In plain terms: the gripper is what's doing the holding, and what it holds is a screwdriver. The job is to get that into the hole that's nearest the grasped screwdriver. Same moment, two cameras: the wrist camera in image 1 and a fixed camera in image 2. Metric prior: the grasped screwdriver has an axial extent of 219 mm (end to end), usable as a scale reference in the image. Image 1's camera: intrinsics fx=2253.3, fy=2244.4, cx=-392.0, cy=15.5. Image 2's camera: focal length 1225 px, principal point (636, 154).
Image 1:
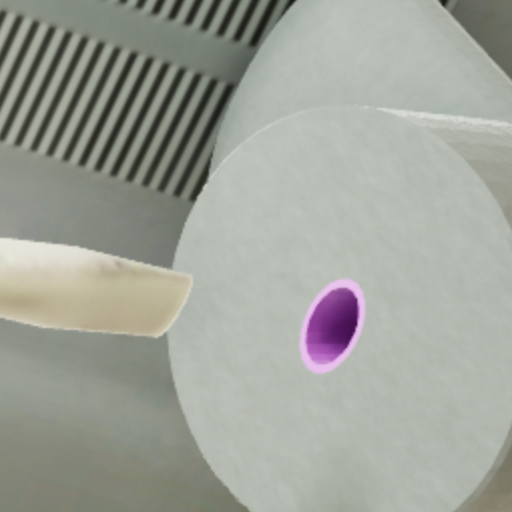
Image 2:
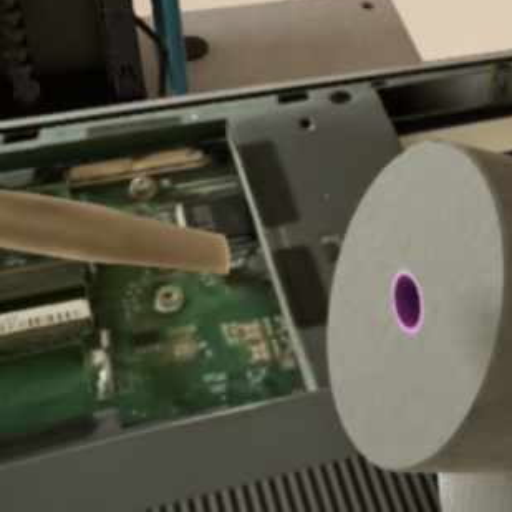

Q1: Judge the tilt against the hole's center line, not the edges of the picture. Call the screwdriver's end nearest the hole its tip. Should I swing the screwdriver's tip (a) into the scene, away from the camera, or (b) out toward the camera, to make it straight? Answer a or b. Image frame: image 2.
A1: a

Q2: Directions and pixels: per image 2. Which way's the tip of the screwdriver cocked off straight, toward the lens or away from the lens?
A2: Toward

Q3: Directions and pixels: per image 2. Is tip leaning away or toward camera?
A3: toward

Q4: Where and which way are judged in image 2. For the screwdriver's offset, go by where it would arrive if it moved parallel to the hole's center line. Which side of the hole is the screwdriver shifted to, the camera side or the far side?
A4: The far side, 1.3 mm.

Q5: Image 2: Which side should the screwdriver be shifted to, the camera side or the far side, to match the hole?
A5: The camera side, 1.3 mm.

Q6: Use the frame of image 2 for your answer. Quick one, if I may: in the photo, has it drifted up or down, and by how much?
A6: Up, 3.1 mm

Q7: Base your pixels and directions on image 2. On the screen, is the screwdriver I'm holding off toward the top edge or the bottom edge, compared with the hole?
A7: top
